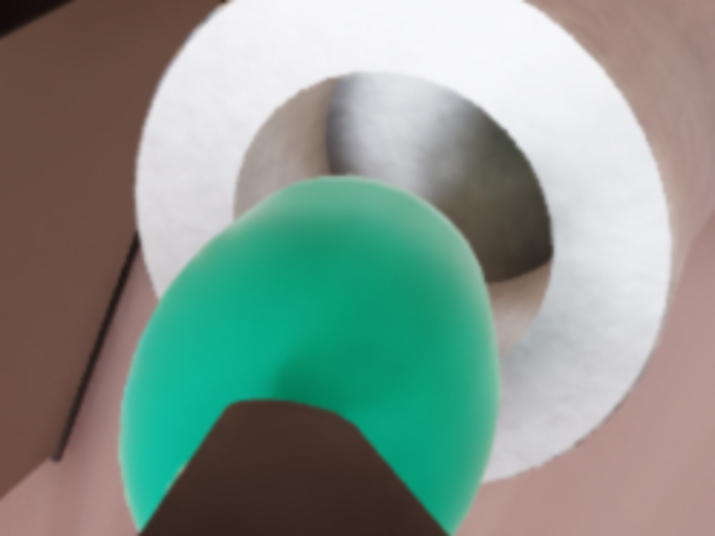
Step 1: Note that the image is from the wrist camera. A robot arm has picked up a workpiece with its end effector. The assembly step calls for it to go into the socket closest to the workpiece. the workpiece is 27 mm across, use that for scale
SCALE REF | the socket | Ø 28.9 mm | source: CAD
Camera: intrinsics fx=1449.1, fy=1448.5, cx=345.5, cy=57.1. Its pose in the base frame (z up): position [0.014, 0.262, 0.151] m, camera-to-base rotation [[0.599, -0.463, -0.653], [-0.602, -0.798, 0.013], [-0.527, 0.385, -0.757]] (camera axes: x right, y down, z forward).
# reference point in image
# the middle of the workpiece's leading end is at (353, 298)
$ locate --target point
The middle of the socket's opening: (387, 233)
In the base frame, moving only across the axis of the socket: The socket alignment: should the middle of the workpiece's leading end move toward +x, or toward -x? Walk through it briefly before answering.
Move to the right ≈ 1.6 mm, along [0.74, -0.64, -0.23]
Move toward the bottom of the picture ≈ -4.5 mm, along [-0.61, -0.77, 0.19]
x: 1.6 × 0.74 + -4.5 × -0.61 = 3.9 mm
=> +x

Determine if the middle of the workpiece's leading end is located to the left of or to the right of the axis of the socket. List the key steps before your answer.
Leading end at (353, 298), socket at (387, 233)
Gap along the axis ≈ 4.5 mm
Pushed straight in, it lands at (369, 278)
Its miss has a component of 17.9 px to the left
Scale that way ≈ 11.03 px/mm
Offset = 17.9 / 11.03 = 1.6 mm
=> left

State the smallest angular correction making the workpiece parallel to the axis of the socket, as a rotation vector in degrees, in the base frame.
[-7, -5, 2]

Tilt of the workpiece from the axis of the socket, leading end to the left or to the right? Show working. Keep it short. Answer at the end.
Leading end at (353, 298)
10 mm back along its center line: (331, 354)
If it were straight, that would be at (312, 346)
The difference has a component of 18.3 px to the right
At about 12.14 px/mm, that's 18.3 / 12.14 = 1.5 mm
Its back end leans asin(1.5 / 10) = 9° that way, so its leading end points to the left
=> left

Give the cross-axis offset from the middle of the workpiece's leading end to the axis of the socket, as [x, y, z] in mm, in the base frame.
[3.9, 2.4, -1.2]

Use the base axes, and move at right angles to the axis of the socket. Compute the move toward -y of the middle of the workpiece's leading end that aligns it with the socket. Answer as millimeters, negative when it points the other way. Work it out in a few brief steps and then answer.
Move to the right ≈ 1.6 mm, along [0.74, -0.64, -0.23]
Move toward the bottom of the picture ≈ -4.5 mm, along [-0.61, -0.77, 0.19]
y: 1.6 × -0.64 + -4.5 × -0.77 = 2.4 mm
=> -2.4

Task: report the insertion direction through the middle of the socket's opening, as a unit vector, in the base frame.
[-0.30, 0.00, -0.95]

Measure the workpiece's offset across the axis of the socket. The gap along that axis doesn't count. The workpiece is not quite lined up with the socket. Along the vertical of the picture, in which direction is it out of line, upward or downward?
Downward

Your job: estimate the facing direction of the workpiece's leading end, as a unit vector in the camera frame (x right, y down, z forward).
[0.18, -0.28, 0.94]

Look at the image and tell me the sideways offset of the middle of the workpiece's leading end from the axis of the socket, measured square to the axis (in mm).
4.8 mm
